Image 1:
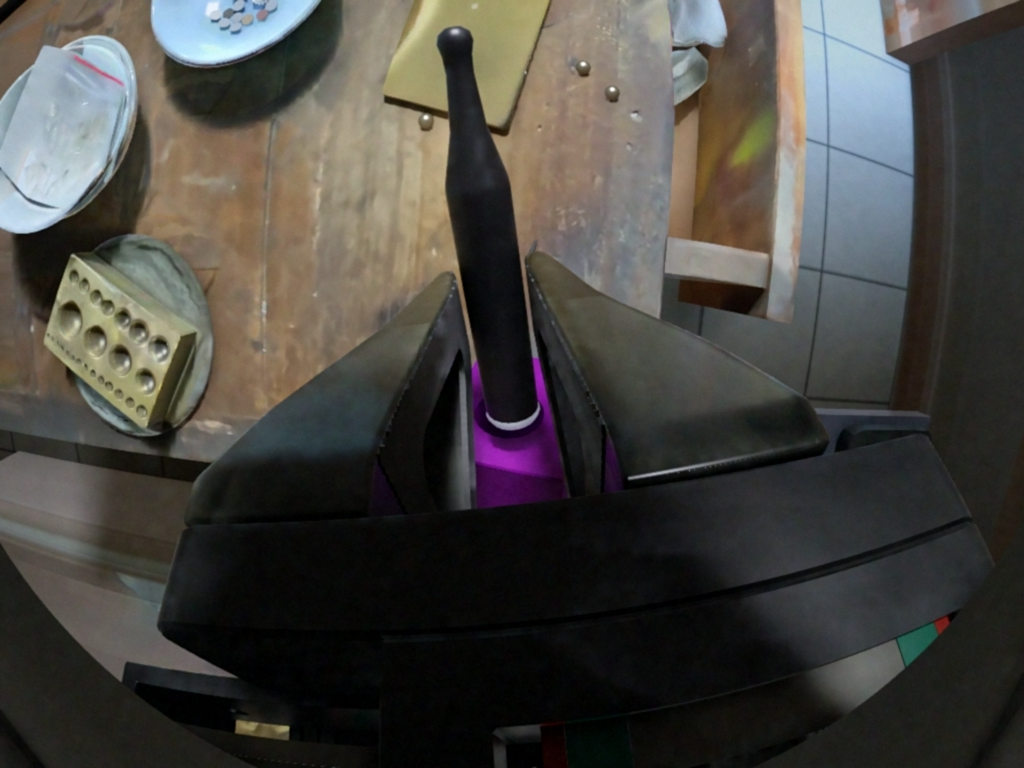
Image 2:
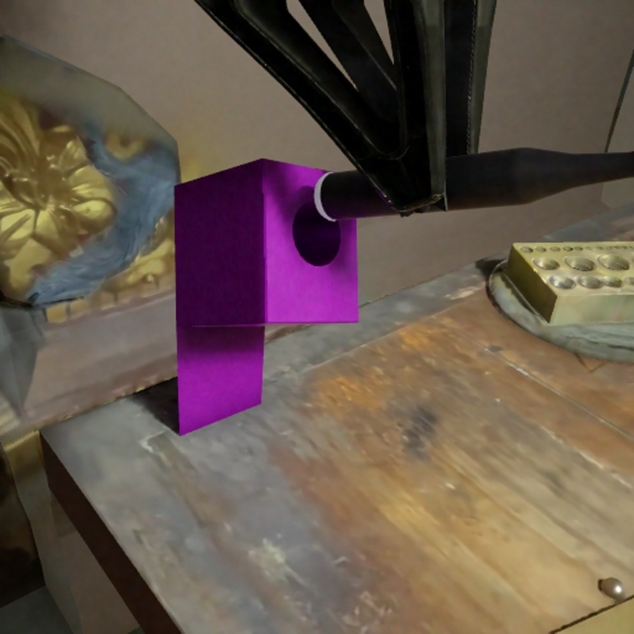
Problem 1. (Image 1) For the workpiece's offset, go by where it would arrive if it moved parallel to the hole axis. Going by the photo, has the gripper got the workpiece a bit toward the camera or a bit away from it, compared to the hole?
A bit toward the camera, 10 mm.

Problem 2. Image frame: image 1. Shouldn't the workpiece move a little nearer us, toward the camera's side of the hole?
No

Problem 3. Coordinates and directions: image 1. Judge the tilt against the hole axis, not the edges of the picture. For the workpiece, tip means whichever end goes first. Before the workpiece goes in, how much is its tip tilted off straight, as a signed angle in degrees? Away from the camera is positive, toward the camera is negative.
-5°

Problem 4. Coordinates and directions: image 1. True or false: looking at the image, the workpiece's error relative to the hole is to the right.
True

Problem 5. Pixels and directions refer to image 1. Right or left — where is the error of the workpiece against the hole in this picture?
Right

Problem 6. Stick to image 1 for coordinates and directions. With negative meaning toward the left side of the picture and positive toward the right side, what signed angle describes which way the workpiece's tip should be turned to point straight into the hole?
-6°
